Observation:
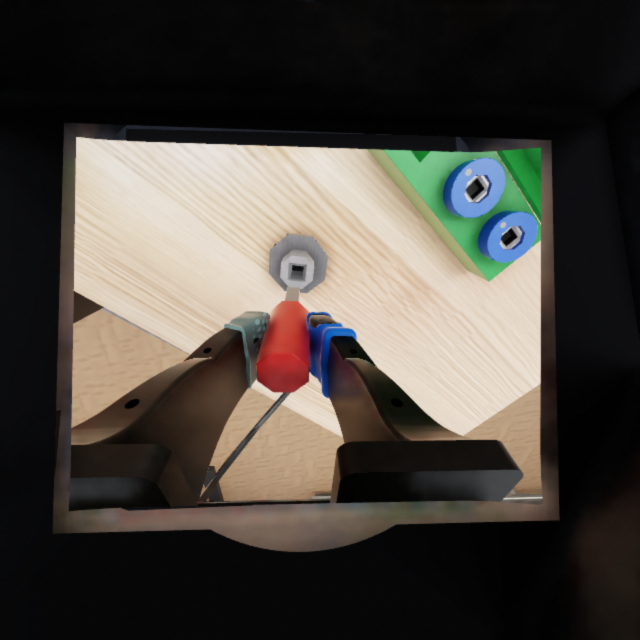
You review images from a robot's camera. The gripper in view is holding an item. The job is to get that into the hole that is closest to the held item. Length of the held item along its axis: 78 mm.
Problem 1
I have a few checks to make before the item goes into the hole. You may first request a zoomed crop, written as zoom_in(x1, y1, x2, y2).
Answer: zoom_in(250, 230, 350, 330)
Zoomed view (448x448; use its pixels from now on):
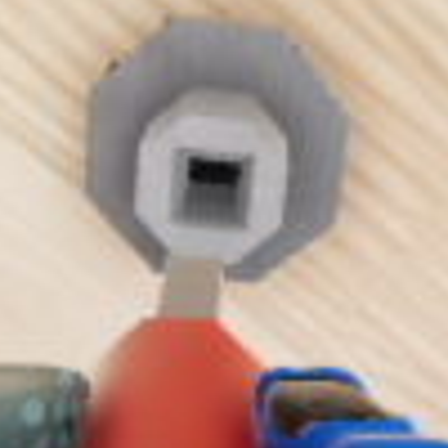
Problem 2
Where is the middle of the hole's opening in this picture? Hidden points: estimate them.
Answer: x=210, y=190
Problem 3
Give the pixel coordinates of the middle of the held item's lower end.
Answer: x=195, y=277
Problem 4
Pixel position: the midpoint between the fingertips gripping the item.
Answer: x=178, y=418
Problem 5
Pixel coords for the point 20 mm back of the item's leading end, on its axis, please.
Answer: x=187, y=338
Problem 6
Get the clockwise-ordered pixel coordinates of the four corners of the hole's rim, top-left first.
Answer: x=176, y=150, x=251, y=158, x=244, y=230, x=171, y=222
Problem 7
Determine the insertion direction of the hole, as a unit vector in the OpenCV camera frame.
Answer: [-0.04, -0.45, 0.89]
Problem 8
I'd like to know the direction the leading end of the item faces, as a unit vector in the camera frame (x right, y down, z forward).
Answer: [-0.04, -0.48, 0.88]
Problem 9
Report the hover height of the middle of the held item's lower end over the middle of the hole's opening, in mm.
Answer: 31.0
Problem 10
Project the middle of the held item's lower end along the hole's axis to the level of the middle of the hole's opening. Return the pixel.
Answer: x=206, y=209
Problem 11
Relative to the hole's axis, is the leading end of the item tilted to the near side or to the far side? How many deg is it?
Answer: 1.4 deg to the near side
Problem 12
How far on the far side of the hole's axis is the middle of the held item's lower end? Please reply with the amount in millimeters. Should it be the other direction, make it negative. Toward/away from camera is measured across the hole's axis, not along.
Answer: 3.3
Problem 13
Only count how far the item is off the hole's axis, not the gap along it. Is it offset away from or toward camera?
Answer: Away
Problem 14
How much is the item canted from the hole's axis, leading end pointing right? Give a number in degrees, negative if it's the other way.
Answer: -0.6
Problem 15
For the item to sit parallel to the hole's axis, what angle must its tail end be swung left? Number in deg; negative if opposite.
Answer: 0.6
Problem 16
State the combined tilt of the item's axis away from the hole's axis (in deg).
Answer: 1.6
